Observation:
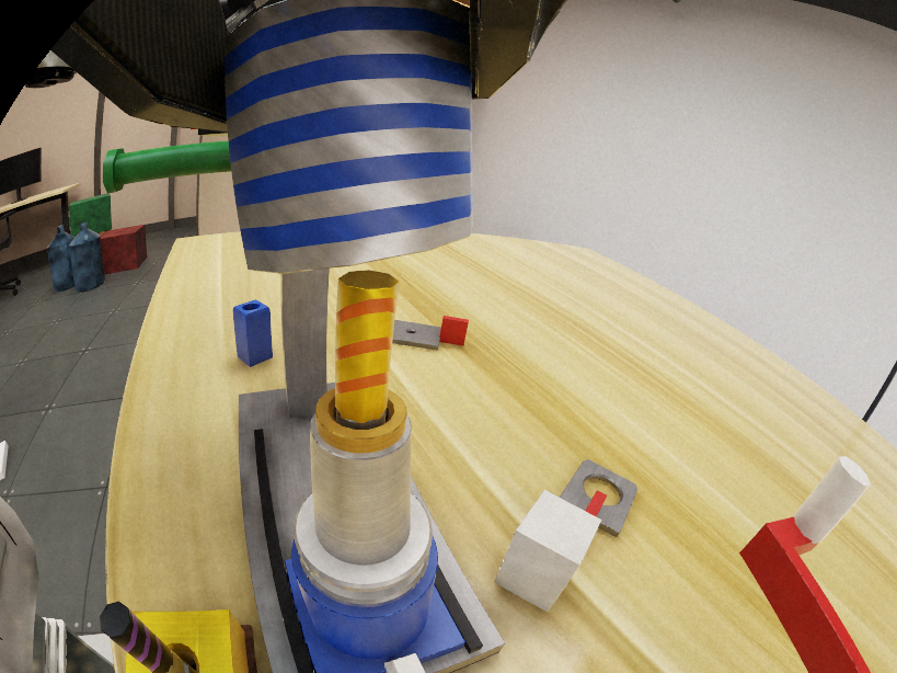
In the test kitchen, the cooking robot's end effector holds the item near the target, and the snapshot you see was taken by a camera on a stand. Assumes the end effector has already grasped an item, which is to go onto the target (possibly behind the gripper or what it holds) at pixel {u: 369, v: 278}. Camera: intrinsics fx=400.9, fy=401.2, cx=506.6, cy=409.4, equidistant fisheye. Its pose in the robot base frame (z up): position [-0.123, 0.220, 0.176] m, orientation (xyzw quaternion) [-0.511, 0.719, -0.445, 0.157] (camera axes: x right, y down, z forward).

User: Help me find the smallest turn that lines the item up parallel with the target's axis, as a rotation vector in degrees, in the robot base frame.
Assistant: [12, -4, 0]

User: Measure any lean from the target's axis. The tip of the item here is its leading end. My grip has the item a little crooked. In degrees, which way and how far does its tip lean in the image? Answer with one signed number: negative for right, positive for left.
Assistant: -12°

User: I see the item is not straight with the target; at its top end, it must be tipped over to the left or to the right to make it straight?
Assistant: It must be tipped to the right.

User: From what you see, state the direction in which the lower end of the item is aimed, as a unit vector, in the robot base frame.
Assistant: [-0.07, -0.21, -0.98]

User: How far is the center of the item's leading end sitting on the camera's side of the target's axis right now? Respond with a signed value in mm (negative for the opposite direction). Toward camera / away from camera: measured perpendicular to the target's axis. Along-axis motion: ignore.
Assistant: -6.3

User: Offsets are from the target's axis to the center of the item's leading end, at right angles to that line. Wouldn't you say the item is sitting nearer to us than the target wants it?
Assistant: No

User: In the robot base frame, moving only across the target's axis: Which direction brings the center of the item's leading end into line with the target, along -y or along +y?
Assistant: -y

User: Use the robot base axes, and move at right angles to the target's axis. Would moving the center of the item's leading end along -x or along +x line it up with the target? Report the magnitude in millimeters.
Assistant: 6.7 mm -x

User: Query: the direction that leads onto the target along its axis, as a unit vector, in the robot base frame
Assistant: [0.00, 0.00, -1.00]

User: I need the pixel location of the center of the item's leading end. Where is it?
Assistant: (359, 238)

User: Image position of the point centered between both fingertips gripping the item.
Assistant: (356, 100)

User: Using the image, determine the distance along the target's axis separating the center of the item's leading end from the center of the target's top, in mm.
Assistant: 6.7

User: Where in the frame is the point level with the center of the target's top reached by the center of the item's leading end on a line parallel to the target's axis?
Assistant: (356, 268)

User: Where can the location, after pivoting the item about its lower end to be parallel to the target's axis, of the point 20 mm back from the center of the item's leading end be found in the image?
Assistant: (373, 141)
